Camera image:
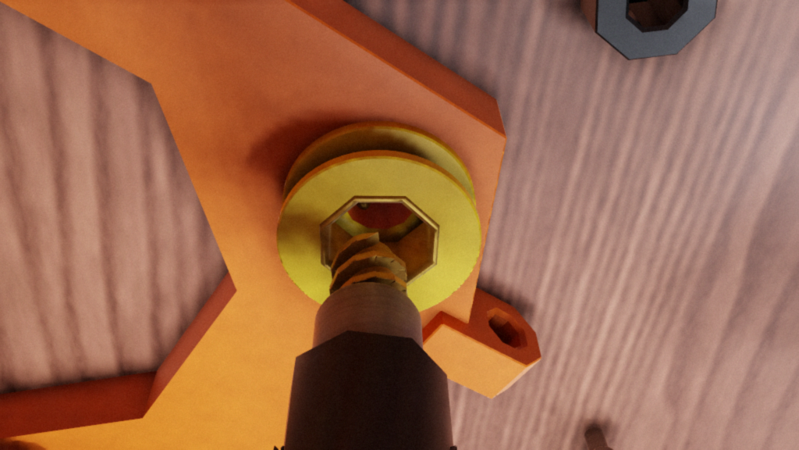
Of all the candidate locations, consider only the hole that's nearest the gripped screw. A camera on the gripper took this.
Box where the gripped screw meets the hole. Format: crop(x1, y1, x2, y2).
crop(170, 40, 580, 450)
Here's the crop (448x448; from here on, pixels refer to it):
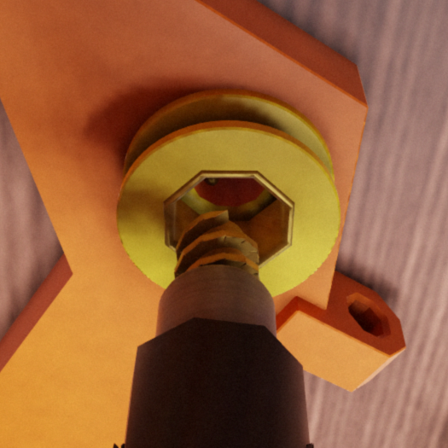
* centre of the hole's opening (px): [228, 225]
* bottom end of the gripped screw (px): [218, 238]
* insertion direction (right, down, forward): [-0.03, -0.59, 0.80]
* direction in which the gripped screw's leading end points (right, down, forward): [-0.02, -0.60, 0.80]
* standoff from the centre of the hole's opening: 0.7 mm
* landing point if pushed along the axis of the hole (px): [218, 235]
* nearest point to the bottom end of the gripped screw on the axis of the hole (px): [228, 228]
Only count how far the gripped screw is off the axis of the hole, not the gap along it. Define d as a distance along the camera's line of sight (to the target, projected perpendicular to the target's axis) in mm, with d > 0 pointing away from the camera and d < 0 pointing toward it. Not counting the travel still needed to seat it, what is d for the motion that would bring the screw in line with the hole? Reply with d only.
-1.9
